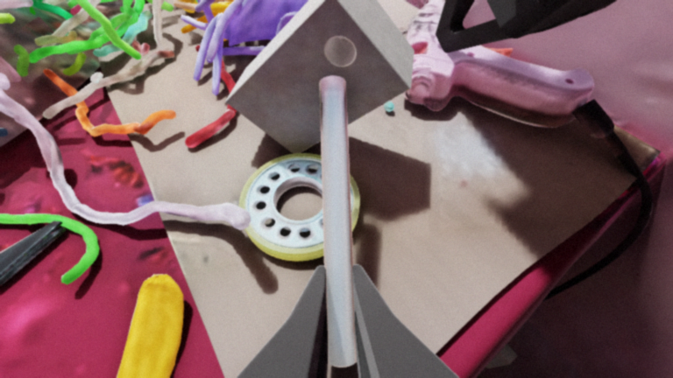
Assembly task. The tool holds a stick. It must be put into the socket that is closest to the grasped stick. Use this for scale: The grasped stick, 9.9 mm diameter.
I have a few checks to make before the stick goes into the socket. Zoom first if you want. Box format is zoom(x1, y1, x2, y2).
zoom(230, 10, 400, 180)
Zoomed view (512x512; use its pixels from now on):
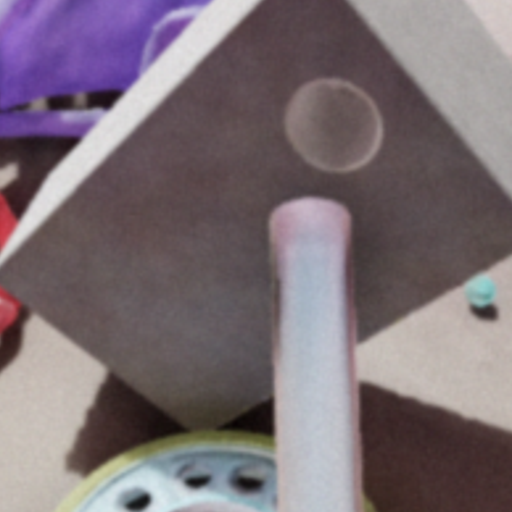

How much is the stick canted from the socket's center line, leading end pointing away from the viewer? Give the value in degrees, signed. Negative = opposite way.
-22

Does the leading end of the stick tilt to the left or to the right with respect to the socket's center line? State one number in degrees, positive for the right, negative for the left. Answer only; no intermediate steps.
-19

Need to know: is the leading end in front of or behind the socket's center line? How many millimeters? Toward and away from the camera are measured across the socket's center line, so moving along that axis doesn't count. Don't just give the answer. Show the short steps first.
Leading end at [310, 219], socket at [333, 127]
Gap along the axis ≈ 13.7 mm
Pushed straight in, it lands at [331, 156]
Its miss has a component of 28.5 px away from the viewer
Scale that way ≈ 6.85 px/mm
Offset = 28.5 / 6.85 = 4.2 mm
So: Behind, 4.2 mm
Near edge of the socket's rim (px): [347, 86]
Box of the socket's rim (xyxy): [289, 83, 377, 167]
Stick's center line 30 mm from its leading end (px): [318, 450]
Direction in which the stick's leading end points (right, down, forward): [-0.03, -0.99, 0.16]
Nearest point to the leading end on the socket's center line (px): [312, 189]
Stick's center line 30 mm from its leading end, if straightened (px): [253, 389]
